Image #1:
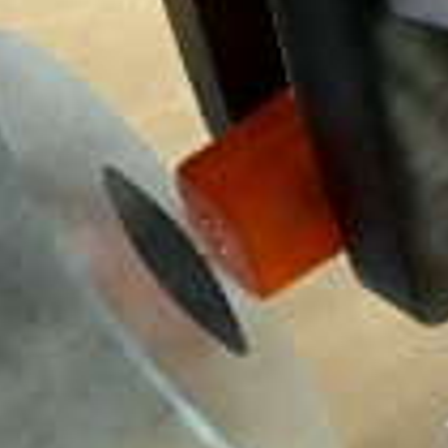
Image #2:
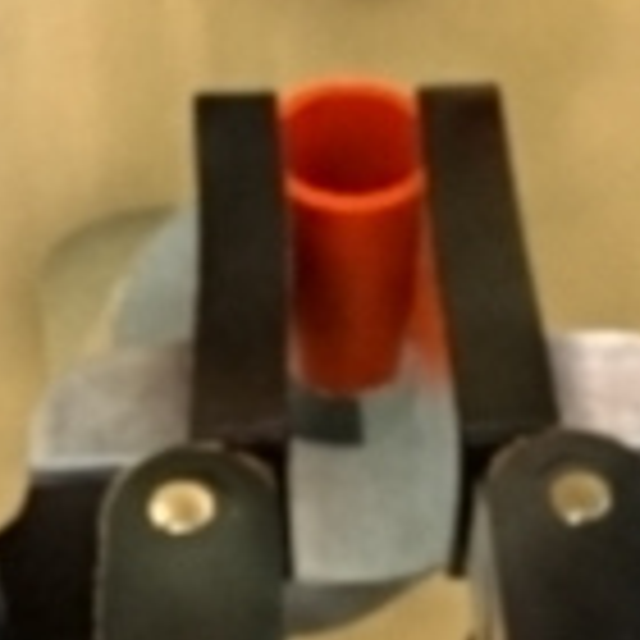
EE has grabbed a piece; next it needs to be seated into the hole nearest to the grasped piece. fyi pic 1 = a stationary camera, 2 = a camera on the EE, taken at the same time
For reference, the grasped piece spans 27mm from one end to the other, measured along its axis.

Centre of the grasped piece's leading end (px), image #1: x=215, y=236
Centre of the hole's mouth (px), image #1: x=176, y=259
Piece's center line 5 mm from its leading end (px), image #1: x=272, y=200
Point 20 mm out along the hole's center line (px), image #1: x=404, y=85
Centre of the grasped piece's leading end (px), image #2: x=347, y=352
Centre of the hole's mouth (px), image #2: x=336, y=368
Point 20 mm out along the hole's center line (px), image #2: x=406, y=292
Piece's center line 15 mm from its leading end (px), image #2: x=349, y=243
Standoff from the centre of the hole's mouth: 3 mm
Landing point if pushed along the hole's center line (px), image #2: x=337, y=363
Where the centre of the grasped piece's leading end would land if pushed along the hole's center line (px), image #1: x=180, y=263

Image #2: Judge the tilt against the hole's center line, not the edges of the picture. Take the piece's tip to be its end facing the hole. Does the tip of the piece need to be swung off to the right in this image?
No.

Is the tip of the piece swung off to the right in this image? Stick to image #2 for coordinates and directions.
Yes.

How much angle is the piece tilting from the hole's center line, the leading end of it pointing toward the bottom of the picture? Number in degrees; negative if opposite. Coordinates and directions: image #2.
18

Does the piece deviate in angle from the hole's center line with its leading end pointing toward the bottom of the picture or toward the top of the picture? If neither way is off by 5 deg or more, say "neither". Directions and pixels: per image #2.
Down
